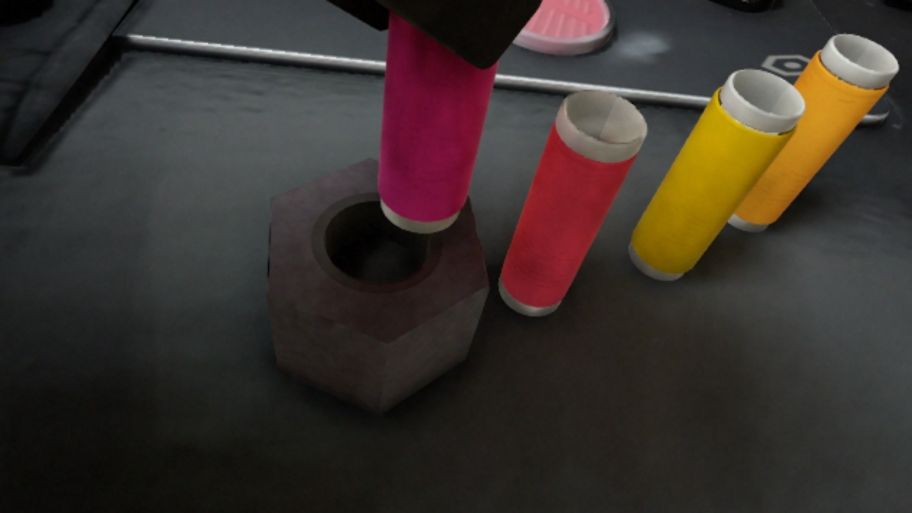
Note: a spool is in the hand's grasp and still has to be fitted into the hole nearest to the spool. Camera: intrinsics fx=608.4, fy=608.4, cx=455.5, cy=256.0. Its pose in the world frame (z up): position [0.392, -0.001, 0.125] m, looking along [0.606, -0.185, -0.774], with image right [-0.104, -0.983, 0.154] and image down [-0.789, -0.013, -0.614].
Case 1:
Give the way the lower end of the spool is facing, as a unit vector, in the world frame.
[0.00, -0.01, -1.00]
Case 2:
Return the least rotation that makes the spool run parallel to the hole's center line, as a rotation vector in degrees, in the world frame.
[0, 0, 0]
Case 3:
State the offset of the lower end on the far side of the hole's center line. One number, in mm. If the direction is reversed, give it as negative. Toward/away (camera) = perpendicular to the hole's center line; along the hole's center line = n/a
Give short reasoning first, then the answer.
Lower end at x=420, y=204, hole at x=378, y=239
Gap along the axis ≈ 0.9 mm
Pushed straight in, it lands at x=419, y=207
Its miss has a component of 37.5 px away from the camera
Scale that way ≈ 3.61 px/mm
Offset = 37.5 / 3.61 = 10.4 mm
Answer: 10.4
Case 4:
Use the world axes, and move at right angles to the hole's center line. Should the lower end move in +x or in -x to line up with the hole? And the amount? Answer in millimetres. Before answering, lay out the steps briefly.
Move right ≈ -7.7 mm, along [-0.14, -0.99, 0.00]
Move away from the camera ≈ -10.4 mm, along [0.99, -0.14, 0.00]
x: -7.7 × -0.14 + -10.4 × 0.99 = -9.2 mm
Answer: 9.2 mm -x
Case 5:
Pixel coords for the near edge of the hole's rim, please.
x=371, y=282
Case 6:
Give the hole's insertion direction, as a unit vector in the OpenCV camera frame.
[-0.15, 0.61, 0.77]
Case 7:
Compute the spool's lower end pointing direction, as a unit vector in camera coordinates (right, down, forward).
[-0.15, 0.61, 0.77]
